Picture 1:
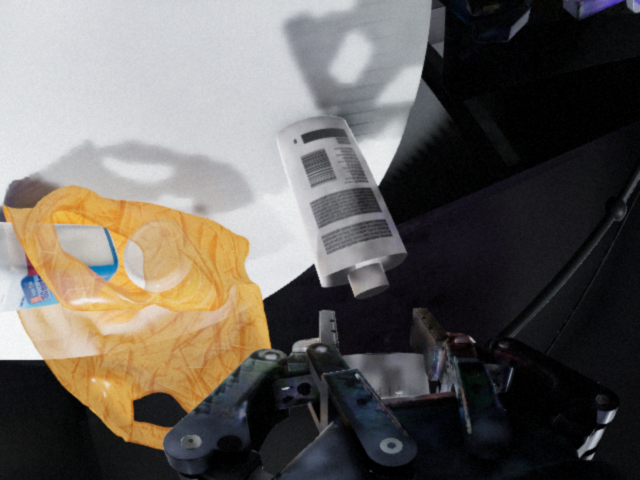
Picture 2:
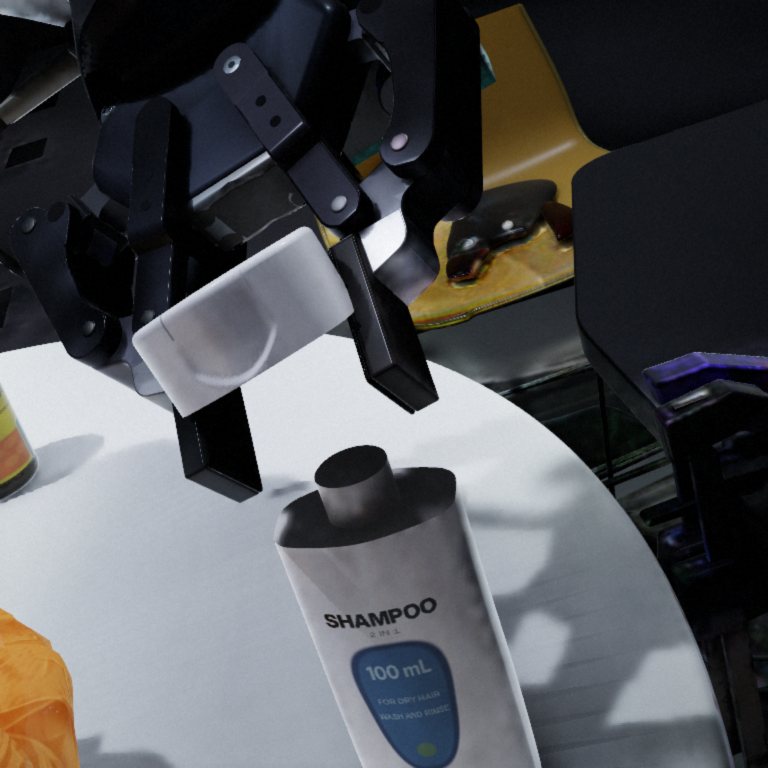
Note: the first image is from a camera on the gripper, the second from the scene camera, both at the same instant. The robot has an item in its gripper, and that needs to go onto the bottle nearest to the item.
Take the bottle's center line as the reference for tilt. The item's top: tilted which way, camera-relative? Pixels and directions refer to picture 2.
Away from the camera.

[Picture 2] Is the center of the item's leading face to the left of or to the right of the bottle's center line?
left

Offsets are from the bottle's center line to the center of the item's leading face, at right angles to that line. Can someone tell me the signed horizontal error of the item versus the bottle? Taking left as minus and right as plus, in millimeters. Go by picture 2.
-9.1 mm

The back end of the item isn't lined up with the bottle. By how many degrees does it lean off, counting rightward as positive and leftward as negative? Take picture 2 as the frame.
-13°

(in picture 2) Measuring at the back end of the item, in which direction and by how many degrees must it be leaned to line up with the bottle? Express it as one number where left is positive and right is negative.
-13°

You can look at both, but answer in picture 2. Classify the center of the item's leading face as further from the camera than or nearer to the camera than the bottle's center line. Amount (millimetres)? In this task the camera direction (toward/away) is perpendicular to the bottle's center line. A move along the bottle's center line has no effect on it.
nearer, 2.5 mm

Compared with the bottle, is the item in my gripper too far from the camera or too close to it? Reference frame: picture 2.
It's too close to the camera.

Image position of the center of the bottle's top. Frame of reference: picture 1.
(372, 292)

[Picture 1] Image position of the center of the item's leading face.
(377, 361)

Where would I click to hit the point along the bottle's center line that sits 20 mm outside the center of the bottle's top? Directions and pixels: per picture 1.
(386, 330)

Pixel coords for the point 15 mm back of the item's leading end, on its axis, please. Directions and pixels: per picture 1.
(378, 391)

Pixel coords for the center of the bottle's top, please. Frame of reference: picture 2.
(350, 465)

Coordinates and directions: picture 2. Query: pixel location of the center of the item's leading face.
(270, 361)

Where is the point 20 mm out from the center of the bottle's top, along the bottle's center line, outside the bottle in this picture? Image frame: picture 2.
(324, 392)

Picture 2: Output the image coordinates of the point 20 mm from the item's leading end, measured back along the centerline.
(220, 285)

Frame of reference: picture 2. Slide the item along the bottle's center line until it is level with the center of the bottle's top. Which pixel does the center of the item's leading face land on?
(315, 483)

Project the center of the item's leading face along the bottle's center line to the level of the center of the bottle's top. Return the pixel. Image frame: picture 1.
(356, 299)

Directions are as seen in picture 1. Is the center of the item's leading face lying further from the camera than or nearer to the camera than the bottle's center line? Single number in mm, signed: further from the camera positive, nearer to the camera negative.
3.2

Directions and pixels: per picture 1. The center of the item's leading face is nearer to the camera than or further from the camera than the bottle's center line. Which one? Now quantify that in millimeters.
further, 3.2 mm
